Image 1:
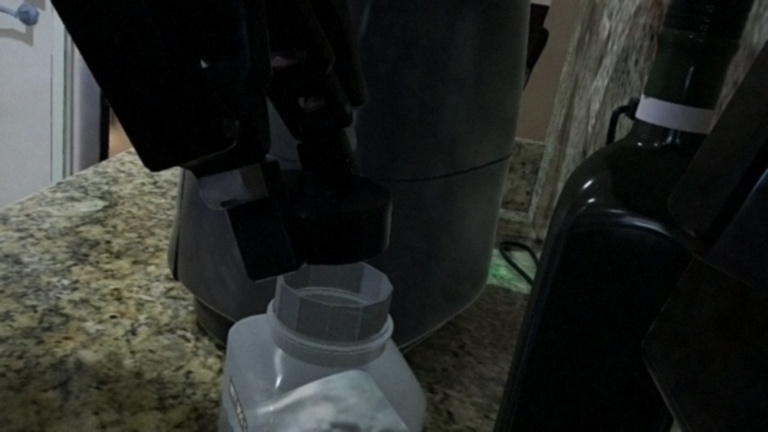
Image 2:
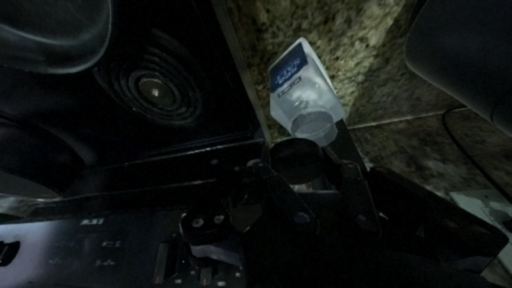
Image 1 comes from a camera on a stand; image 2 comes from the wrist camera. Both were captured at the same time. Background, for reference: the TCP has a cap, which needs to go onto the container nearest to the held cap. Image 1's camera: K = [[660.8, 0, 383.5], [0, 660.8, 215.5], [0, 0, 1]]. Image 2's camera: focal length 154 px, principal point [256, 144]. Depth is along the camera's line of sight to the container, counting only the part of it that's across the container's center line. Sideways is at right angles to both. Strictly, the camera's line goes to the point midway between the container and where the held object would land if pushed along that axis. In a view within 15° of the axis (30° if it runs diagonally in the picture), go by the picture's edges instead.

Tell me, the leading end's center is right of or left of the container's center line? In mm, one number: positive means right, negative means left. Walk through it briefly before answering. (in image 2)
Leading end at [294, 156], container at [314, 136]
Gap along the axis ≈ 27.5 mm
Pushed straight on, it lands at [291, 136]
Its miss has a component of 22.7 px left
Scale that way ≈ 0.91 px/mm
Offset = 22.7 / 0.91 = 24.9 mm
Final answer: -24.9
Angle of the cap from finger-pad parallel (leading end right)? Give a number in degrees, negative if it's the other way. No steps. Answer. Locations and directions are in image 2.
0
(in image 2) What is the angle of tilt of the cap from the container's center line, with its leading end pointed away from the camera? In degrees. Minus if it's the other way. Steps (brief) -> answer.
Leading end at [294, 156]
10 mm back along its center line: [295, 163]
If it were straight, that would be at [295, 164]
The difference has a component of 0.4 px toward the camera
At about 0.52 px/mm, that's 0.4 / 0.52 = 0.8 mm
Its rear end leans asin(0.8 / 10) = 5° that way, so its leading end points away from the camera
Final answer: 5
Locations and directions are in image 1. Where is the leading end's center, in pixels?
[315, 236]
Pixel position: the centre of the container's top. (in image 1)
[336, 278]
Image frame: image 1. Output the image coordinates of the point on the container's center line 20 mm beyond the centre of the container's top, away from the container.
[343, 235]
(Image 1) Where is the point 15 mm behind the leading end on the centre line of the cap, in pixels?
[318, 199]
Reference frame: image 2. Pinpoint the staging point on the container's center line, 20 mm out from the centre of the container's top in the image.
[318, 150]
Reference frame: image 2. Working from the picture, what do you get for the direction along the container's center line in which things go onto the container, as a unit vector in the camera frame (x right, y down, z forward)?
[0.03, -0.78, 0.62]
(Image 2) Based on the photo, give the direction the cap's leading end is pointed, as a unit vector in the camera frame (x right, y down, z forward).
[0.05, -0.74, 0.68]
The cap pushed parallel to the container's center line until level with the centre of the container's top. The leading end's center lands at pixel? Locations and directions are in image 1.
[306, 301]
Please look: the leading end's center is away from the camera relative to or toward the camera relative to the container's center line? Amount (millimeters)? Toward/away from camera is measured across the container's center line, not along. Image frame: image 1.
Toward, 24.3 mm
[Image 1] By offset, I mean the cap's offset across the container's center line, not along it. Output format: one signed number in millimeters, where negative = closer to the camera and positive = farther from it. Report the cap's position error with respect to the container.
-24.3
